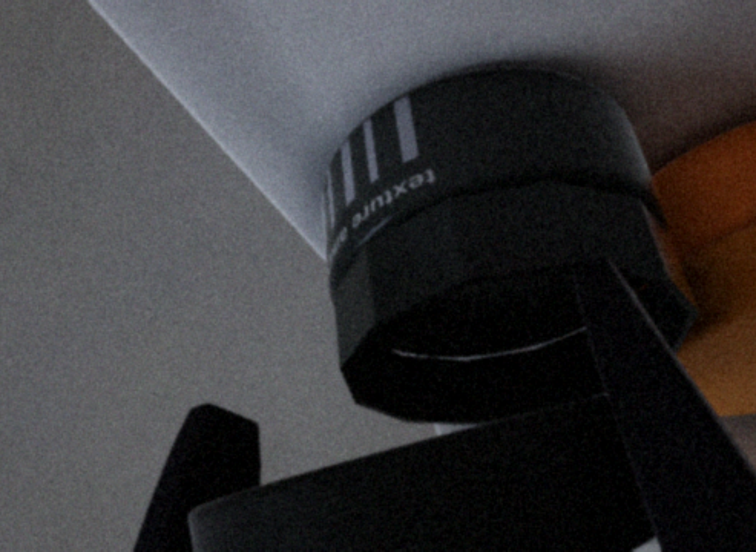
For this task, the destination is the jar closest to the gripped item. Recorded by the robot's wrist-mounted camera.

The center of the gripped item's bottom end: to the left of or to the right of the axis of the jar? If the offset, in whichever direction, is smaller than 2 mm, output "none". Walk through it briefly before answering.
Leading end at (411, 451), jar at (515, 361)
Gap along the axis ≈ 16.5 mm
Pushed straight on, it lands at (400, 362)
Its miss has a component of 114.3 px to the left
Scale that way ≈ 5.45 px/mm
Offset = 114.3 / 5.45 = 21.0 mm
So: left

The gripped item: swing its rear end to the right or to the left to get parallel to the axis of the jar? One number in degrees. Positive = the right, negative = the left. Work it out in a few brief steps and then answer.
Leading end at (411, 451)
10 mm back along its center line: (427, 512)
If it were straight, that would be at (419, 512)
The difference has a component of 6.4 px to the right
At about 6.16 px/mm, that's 6.4 / 6.16 = 1.0 mm
Its rear end leans asin(1.0 / 10) = 6° that way, so its leading end points to the left
So: -6

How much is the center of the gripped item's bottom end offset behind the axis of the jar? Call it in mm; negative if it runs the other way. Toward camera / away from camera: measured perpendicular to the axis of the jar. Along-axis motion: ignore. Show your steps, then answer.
Leading end at (411, 451), jar at (515, 361)
Gap along the axis ≈ 16.5 mm
Pushed straight on, it lands at (400, 362)
Its miss has a component of 17.9 px toward the viewer
Scale that way ≈ 2.25 px/mm
Offset = 17.9 / 2.25 = 8.0 mm
So: -8.0

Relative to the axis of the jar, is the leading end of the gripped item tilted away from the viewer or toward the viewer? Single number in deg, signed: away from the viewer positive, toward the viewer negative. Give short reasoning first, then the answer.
If it were straight, the gripped item would be seen about 72° from end-on
It's seen about 88° from end-on
Its rear end leans 88 - 72 = 16° away from the viewer, so its leading end points toward the viewer
So: -16

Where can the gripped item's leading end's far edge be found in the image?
(421, 453)

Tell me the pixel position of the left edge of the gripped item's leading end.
(203, 508)

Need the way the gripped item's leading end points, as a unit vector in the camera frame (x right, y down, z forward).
[-0.25, -0.93, 0.26]

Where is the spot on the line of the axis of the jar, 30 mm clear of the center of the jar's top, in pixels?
(552, 525)

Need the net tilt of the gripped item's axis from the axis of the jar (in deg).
18
